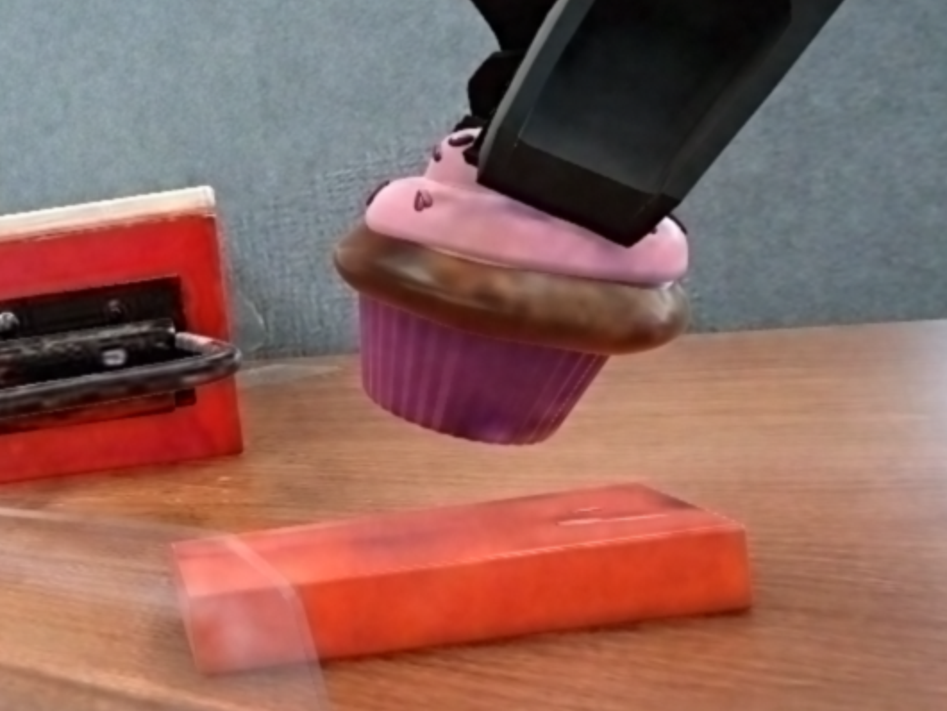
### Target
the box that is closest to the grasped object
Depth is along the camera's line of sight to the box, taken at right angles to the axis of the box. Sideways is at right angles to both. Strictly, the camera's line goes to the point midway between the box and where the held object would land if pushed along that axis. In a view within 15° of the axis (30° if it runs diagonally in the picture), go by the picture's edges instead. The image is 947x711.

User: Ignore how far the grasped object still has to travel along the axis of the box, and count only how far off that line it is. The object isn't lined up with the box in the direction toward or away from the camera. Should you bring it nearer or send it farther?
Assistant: Farther

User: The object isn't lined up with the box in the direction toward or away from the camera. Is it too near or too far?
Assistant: Too near

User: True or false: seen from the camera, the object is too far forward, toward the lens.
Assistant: True

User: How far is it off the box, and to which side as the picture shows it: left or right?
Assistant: 6.2 mm to the right

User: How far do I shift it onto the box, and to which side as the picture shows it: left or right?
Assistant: 6.2 mm to the left

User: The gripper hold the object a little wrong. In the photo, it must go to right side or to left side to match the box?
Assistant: Left side

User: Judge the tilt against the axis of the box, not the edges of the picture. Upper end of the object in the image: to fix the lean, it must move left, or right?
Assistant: left

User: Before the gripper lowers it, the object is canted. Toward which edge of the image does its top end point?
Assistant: Right

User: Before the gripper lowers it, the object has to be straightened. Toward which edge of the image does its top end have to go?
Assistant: Left

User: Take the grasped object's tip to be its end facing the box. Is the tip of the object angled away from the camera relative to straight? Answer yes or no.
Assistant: yes

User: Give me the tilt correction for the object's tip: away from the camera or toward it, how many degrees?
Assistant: Toward the camera, 8°

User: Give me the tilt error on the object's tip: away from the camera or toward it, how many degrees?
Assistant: Away from the camera, 8°
